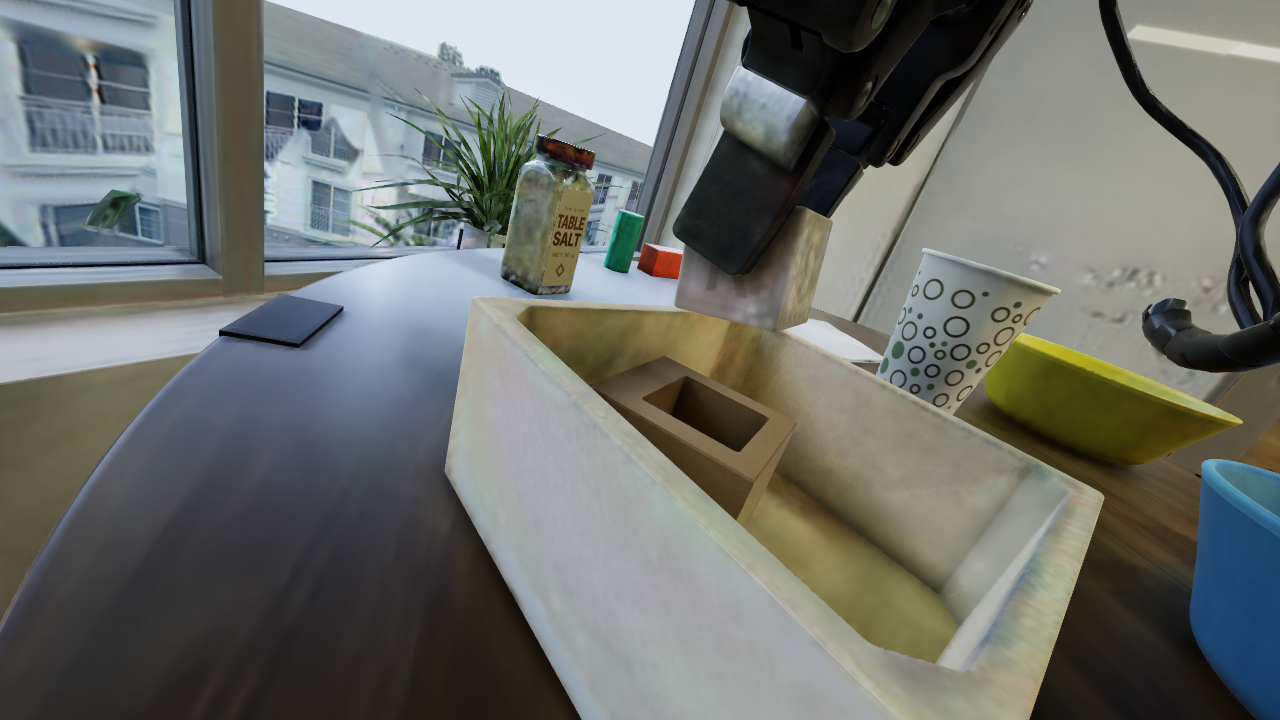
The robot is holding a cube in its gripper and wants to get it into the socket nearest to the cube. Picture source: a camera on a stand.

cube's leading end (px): (742, 315)
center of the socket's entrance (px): (708, 409)
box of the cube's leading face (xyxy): [671, 302, 807, 333]
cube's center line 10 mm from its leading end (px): (749, 281)
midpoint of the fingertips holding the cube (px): (734, 260)
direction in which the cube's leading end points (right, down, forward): [-0.15, 0.95, 0.27]
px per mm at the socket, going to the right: 3.3
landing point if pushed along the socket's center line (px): (706, 406)
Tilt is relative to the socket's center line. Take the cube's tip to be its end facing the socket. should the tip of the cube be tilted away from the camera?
yes
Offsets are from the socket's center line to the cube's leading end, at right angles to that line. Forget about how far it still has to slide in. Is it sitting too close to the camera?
No
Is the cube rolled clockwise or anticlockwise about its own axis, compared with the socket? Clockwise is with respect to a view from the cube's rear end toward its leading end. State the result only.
clockwise
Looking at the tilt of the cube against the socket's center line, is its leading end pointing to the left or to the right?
right
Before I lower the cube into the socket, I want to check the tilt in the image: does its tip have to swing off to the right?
No
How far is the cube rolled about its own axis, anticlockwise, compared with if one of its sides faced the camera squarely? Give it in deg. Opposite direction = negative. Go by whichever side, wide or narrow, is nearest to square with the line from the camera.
-20
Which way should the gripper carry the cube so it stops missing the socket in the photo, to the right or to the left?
It should carry it to the right.
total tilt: 10°
